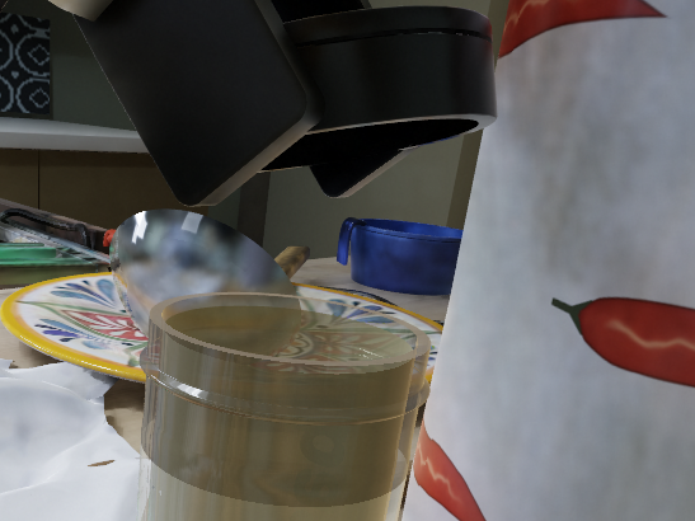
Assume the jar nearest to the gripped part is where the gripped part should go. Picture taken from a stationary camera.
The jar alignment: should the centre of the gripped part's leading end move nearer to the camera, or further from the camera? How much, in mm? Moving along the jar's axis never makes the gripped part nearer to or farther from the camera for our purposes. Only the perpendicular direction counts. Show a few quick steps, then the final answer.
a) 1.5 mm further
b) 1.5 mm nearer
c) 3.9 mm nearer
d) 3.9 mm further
Bottom at [323, 150], jar at [288, 323]
Gap along the axis ≈ 26.5 mm
Pushed straight on, it lands at [300, 319]
Its miss has a component of 5.5 px further from the camera
Scale that way ≈ 1.4 px/mm
Offset = 5.5 / 1.4 = 3.9 mm
Answer: c
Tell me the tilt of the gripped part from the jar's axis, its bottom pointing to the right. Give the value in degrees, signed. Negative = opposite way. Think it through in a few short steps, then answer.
Bottom at [323, 150]
10 mm back along its center line: [316, 80]
If it were straight, that would be at [332, 78]
The difference has a component of 15.4 px to the left
At about 6.69 px/mm, that's 15.4 / 6.69 = 2.3 mm
Its rear end leans asin(2.3 / 10) = 13° that way, so its bottom points to the right
Answer: 13
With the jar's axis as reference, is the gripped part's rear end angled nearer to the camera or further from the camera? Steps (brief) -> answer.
If it were straight, the gripped part would be seen about 88° from end-on
It's seen about 95° from end-on
Its rear end leans 95 - 88 = 7° further from the camera, so its bottom points nearer to the camera
Answer: Further
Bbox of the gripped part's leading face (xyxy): [161, 114, 497, 177]
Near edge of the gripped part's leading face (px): [321, 129]
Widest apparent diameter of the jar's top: 283 px
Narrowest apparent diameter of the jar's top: 66 px
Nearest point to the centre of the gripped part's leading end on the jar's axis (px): [311, 150]
